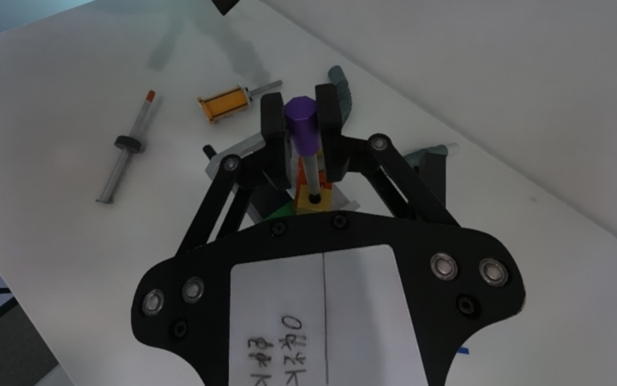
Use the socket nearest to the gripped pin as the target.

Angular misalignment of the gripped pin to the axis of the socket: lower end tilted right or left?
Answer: right

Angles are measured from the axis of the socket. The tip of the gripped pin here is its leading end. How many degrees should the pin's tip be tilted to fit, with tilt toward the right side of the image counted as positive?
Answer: -12°

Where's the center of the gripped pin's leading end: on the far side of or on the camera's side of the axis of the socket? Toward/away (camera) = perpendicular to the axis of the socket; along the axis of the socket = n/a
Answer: far side

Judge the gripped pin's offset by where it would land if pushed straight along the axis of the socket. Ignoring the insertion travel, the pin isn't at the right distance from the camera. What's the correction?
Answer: Bring it closer to the camera.
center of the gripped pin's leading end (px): x=314, y=191
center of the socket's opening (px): x=314, y=198
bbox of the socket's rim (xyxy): [308, 192, 320, 203]
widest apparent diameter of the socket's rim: 12 px
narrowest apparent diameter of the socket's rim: 11 px
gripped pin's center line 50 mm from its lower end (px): x=307, y=148
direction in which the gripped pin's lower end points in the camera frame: [0.10, 0.43, 0.89]
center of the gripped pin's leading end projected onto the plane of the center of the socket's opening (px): x=314, y=193
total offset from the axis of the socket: 3.5 mm
